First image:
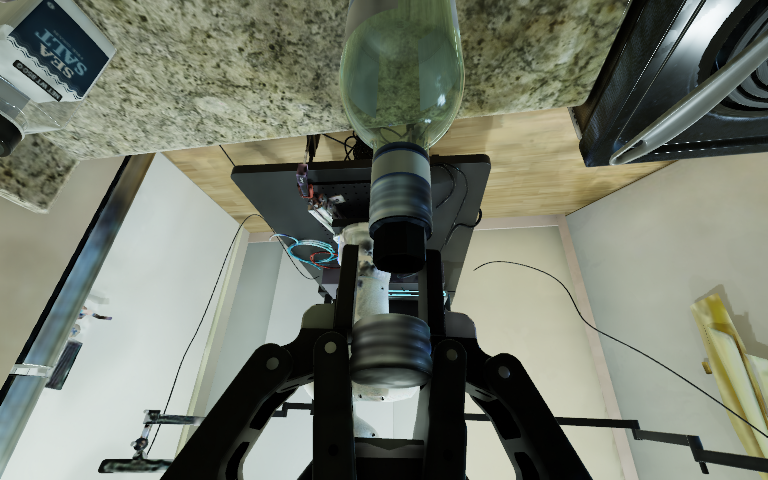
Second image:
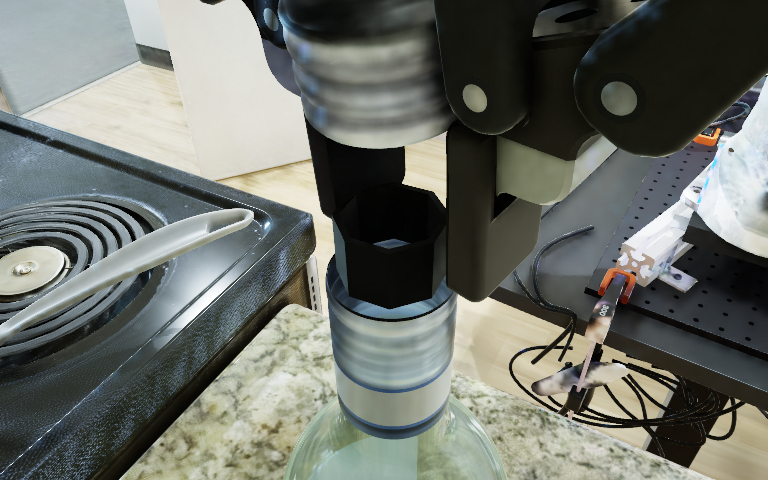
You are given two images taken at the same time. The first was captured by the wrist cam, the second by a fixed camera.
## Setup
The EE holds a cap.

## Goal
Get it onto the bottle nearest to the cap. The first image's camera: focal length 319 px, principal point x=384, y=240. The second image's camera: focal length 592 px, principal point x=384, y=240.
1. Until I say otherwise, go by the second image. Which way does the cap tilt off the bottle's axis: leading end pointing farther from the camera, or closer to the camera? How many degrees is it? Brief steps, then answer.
Leading end at x=392, y=94
10 mm back along its center line: x=384, y=38
If it were straight, that would be at x=391, y=34
The difference has a component of 2.9 px closer to the camera
At about 2.36 px/mm, that's 2.9 / 2.36 = 1.2 mm
Its rear end leans asin(1.2 / 10) = 7° that way, so its leading end points farther from the camera
Answer: 7° farther
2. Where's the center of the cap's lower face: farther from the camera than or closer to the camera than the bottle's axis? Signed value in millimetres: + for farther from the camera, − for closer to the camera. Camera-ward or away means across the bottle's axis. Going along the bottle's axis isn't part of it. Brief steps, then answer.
The second image: leading end at x=392, y=94, bottle at x=391, y=214
The first image: leading end at x=390, y=329, bottle at x=400, y=264
Let g be the gap along the axis, d the offset away from the second image's camera, and s the offset to the right in the second image
s ≈ 0.3 mm
In the second image it looks 19.9 mm out along the axis: 0.8 g + 0.6 d = 19.9
In the first image it looks -3.4 mm across the axis (right is positive): 0.59 d - 0.81 s = -3.4
Solving: g = 28.9 mm, d = -5.4 mm
Answer: -5.4
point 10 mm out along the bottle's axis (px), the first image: x=400, y=286
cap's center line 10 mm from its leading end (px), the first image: x=390, y=355
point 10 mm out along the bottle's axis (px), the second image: x=391, y=173
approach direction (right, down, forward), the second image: [0.02, 0.78, 0.63]
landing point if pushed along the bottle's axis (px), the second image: x=393, y=231
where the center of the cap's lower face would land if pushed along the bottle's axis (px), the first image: x=392, y=260
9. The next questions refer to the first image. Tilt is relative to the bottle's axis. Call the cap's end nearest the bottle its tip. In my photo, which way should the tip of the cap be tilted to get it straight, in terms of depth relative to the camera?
Toward the camera
